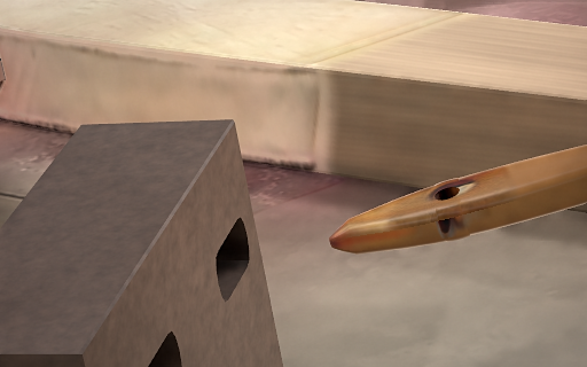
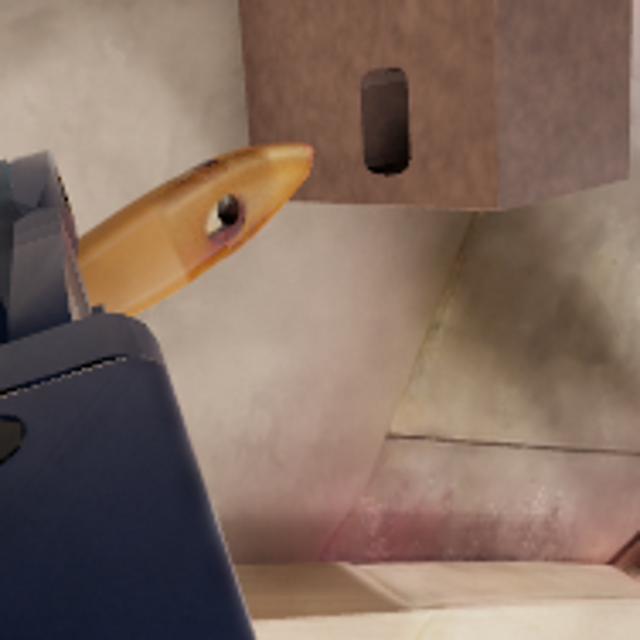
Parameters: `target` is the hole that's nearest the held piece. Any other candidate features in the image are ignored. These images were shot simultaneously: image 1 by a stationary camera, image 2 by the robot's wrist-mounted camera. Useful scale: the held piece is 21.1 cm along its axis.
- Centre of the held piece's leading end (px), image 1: [330, 242]
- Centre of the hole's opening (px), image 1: [233, 259]
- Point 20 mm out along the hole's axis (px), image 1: [307, 258]
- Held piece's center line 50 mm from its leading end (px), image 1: [521, 190]
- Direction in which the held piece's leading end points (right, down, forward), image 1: [-0.95, 0.26, 0.15]
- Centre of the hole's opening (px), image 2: [384, 121]
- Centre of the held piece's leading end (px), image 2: [308, 150]
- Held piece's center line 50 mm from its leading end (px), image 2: [151, 248]
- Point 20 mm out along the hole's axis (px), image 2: [319, 133]
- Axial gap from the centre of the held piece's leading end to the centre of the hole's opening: 25.9 mm
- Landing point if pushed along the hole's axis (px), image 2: [394, 133]
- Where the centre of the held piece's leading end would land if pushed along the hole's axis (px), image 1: [234, 244]
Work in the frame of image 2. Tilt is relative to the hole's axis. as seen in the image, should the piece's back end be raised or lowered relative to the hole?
it should be raised.
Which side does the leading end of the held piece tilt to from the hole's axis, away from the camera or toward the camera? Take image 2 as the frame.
Away
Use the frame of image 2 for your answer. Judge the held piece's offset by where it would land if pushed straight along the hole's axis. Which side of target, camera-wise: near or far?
Near.
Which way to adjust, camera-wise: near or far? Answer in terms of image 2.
Far.
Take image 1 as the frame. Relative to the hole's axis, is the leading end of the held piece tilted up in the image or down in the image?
Down
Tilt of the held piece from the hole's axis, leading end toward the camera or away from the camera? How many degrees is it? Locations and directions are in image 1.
Toward, 9°
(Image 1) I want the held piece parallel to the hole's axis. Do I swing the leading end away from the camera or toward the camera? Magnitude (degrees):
Away, 9°
